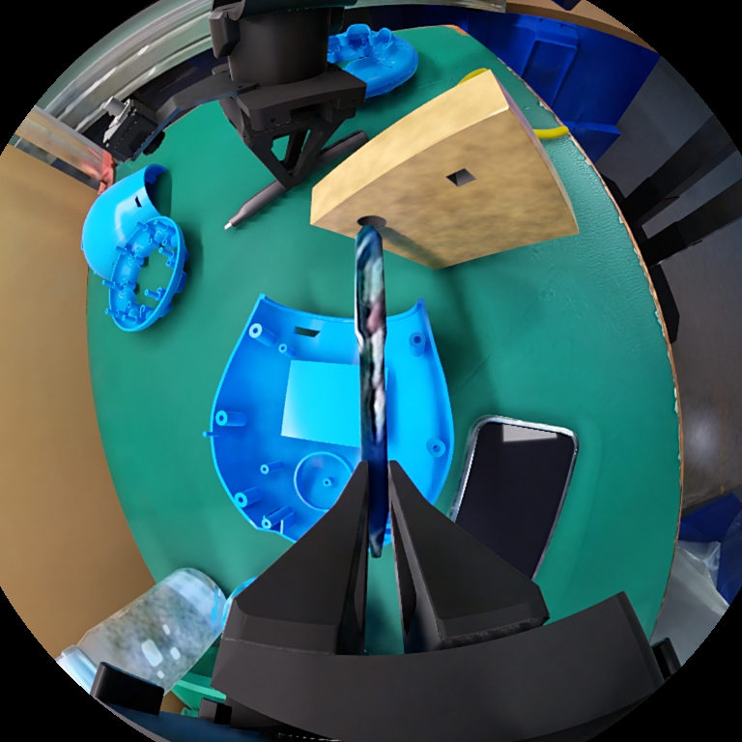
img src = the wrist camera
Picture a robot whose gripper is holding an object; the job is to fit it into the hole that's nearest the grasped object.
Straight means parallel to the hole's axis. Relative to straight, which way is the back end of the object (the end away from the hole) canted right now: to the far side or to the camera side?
Camera side

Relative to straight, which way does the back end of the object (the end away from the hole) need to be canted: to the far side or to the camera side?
Far side

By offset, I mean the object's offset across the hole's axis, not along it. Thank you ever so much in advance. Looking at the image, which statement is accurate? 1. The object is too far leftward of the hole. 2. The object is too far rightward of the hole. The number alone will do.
1

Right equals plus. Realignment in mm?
1.5 mm
